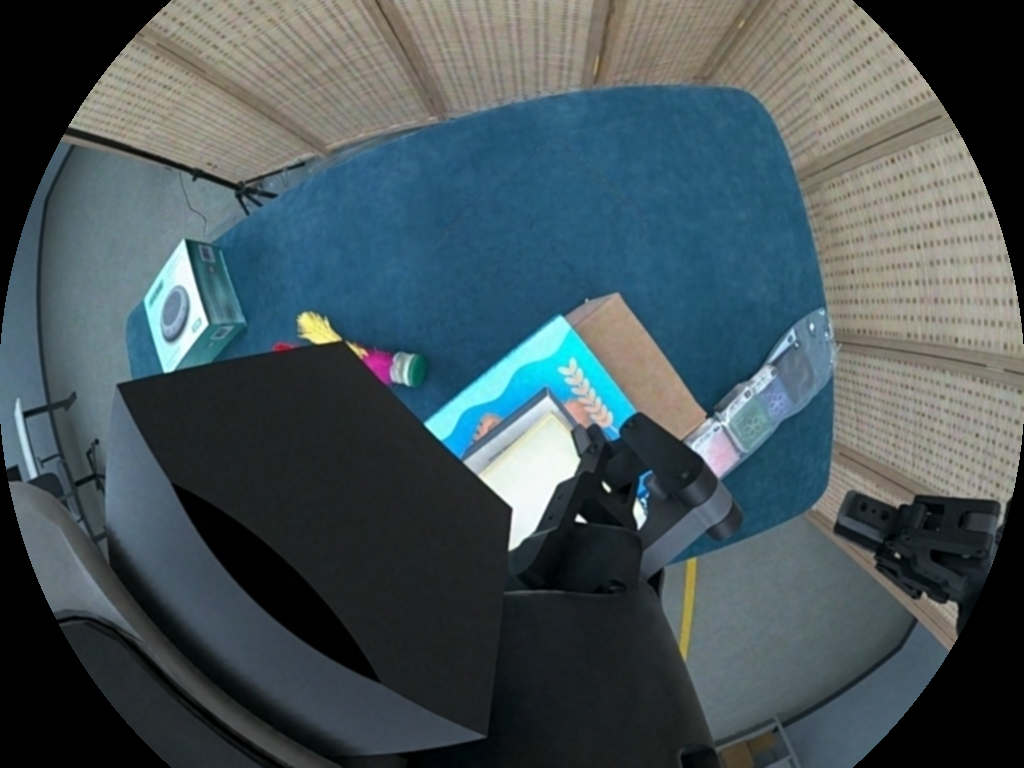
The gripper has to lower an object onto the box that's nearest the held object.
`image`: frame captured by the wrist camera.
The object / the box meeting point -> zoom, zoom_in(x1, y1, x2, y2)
zoom_in(410, 340, 770, 700)
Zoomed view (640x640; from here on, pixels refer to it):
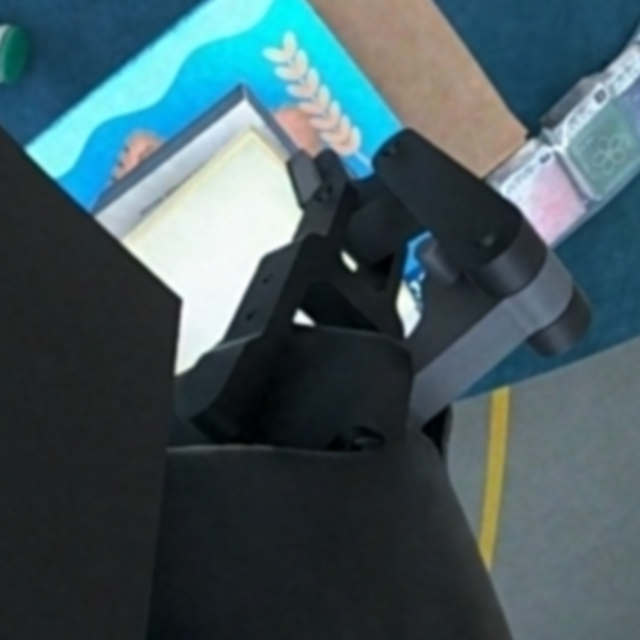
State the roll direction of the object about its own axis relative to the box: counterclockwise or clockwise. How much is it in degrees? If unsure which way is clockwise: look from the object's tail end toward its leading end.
5 deg counterclockwise
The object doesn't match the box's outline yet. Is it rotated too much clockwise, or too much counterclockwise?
It's rotated too much counterclockwise.
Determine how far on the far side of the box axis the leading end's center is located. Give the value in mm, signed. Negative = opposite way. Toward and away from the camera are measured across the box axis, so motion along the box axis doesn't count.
-6.3
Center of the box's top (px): (268, 288)
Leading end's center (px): (249, 276)
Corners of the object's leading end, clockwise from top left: (90, 267), (251, 121), (403, 278), (246, 399)
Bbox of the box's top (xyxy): [79, 96, 437, 432]
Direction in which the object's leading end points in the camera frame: [0.05, -0.18, 0.98]
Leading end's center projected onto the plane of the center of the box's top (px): (249, 273)
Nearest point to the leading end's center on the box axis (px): (269, 291)
